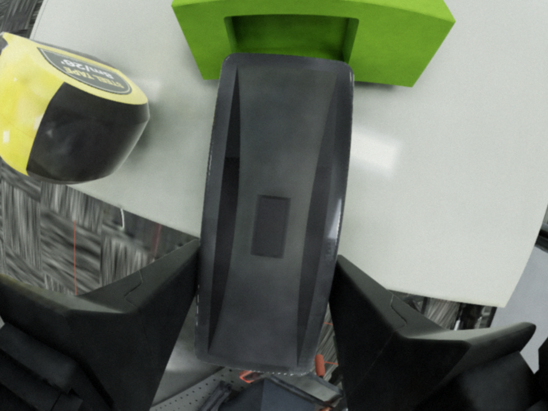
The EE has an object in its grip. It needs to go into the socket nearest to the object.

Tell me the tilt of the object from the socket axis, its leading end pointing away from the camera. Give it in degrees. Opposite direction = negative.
-14
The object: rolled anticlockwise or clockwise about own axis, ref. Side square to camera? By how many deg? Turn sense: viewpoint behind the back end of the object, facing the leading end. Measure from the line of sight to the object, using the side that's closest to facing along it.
1° anticlockwise
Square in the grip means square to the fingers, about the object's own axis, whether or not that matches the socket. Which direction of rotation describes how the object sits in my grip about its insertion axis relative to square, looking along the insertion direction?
Counterclockwise
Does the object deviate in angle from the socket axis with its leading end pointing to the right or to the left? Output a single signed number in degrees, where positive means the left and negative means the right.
-6
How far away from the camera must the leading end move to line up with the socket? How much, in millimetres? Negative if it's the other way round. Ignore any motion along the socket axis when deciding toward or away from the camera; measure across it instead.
-9
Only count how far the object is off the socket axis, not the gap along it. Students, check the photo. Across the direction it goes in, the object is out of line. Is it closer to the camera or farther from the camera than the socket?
Farther
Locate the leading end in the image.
(289, 70)
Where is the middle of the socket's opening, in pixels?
(292, 43)
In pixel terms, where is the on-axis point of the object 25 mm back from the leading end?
(284, 128)
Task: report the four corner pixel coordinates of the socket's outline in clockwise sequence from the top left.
(222, 16), (361, 18), (346, 70), (235, 69)
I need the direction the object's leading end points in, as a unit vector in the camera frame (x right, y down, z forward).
[0.11, -0.99, -0.02]
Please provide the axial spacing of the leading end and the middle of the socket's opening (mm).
7
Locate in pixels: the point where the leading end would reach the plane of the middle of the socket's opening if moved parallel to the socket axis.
(289, 58)
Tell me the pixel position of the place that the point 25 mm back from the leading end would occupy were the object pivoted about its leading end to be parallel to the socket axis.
(290, 122)
